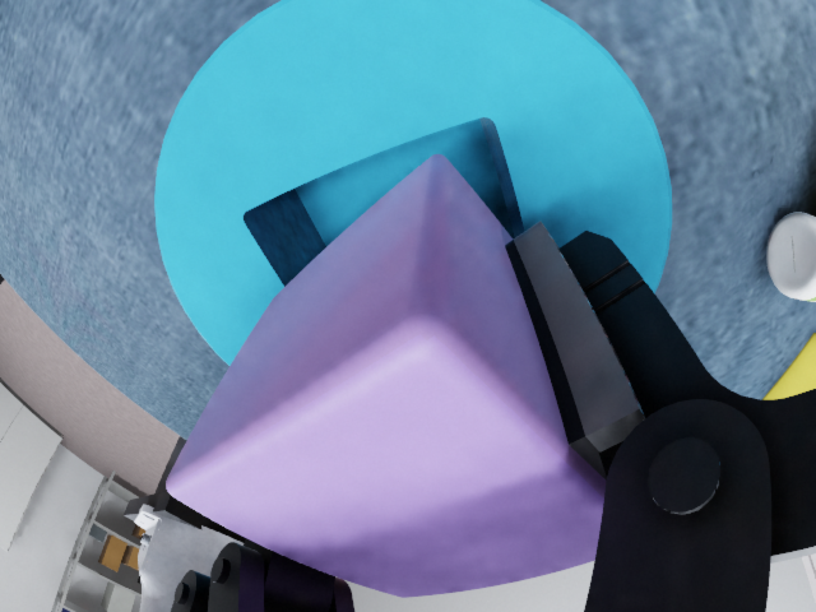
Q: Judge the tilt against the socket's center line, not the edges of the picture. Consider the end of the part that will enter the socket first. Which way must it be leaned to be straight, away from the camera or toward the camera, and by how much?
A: Toward the camera, 3°
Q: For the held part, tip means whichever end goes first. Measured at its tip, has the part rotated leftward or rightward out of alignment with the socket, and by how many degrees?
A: Rightward, 2°
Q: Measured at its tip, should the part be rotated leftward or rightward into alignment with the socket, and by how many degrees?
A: Leftward, 2°
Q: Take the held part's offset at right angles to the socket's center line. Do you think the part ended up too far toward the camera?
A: No
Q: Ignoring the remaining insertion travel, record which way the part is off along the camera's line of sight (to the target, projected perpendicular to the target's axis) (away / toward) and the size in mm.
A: Away, 6 mm
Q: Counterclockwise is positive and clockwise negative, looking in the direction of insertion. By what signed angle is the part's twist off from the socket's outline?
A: +21°
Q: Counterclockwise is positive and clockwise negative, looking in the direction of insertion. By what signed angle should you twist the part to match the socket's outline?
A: -21°
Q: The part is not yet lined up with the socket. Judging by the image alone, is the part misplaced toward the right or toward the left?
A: Toward the right
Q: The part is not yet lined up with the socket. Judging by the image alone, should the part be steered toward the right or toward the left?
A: Toward the left
